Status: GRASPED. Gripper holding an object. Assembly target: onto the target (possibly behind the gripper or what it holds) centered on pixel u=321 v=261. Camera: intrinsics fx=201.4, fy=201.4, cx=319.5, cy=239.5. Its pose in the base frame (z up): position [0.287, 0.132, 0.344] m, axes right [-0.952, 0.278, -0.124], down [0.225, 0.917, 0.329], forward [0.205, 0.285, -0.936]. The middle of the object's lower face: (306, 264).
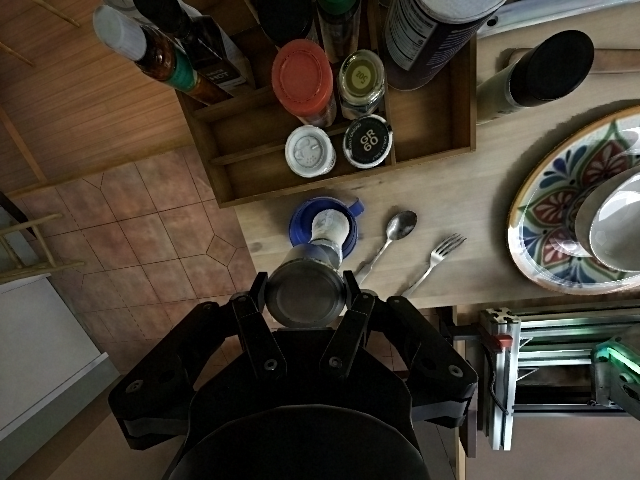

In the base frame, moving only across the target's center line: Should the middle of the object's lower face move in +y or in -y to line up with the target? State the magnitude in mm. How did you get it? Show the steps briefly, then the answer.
Move right ≈ 13.7 mm, along [-0.83, 0.56, 0.00]
Move away from the camera ≈ -3.6 mm, along [0.56, 0.83, 0.00]
y: 13.7 × 0.56 + -3.6 × 0.83 = 4.7 mm
Final answer: +y, 4.7 mm
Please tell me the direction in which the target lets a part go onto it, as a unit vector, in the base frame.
[0.00, 0.00, -1.00]
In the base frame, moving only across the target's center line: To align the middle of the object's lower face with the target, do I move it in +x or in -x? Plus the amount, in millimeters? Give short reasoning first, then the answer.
Move right ≈ 13.7 mm, along [-0.83, 0.56, 0.00]
Move away from the camera ≈ -3.6 mm, along [0.56, 0.83, 0.00]
x: 13.7 × -0.83 + -3.6 × 0.56 = -13.4 mm
Final answer: -x, 13.4 mm
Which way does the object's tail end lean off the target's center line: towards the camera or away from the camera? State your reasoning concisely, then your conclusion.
If it were straight, the object would be seen about 28° from end-on
It's seen about 24° from end-on
Its tail end leans 28 - 24 = 4° towards the camera, so its leading end points away from the camera
Final answer: Towards
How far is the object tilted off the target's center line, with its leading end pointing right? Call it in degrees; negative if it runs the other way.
-9
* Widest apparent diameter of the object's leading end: 45 px
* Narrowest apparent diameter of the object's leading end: 41 px
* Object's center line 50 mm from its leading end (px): (306, 289)
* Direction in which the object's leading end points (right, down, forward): [-0.05, -0.30, 0.95]
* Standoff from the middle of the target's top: 10.7 mm
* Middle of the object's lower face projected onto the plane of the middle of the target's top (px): (308, 260)
